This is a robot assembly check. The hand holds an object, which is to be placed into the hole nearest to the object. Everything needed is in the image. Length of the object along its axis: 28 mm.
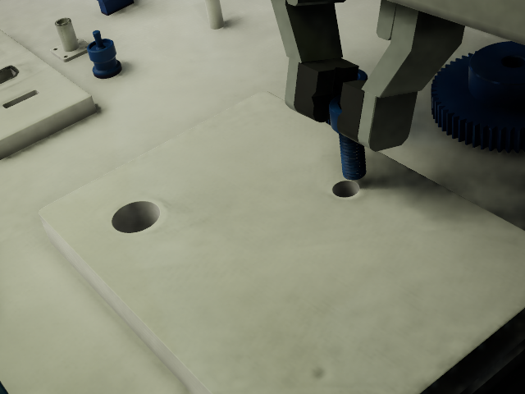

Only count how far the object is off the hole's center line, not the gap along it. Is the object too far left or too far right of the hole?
right
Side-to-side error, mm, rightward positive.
3.4 mm
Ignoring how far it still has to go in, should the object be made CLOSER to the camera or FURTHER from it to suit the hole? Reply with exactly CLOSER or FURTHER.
CLOSER
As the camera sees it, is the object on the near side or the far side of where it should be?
the far side
